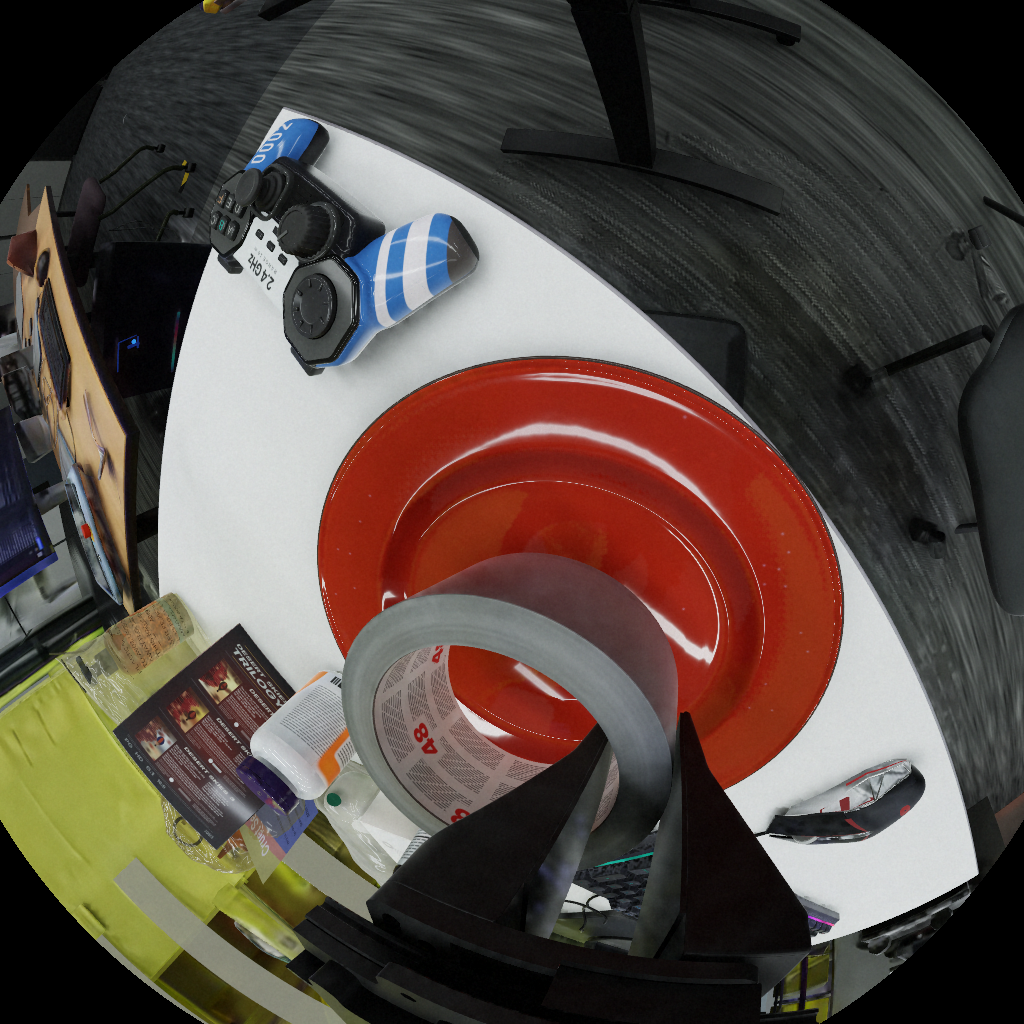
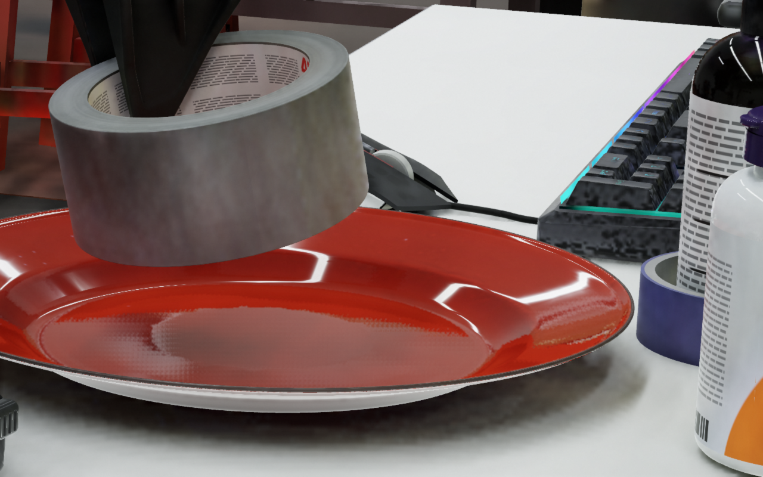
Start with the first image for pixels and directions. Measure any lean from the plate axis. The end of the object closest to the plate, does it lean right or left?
It leans right.

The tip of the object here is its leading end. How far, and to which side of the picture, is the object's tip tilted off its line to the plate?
6° to the right

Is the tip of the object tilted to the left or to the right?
The tip is tilted to the right.

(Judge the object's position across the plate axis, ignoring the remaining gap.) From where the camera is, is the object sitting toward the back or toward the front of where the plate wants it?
front

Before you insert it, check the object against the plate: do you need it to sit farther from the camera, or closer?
Farther

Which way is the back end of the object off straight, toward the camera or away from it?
Toward the camera, by 12°.

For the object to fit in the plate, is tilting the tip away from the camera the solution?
No
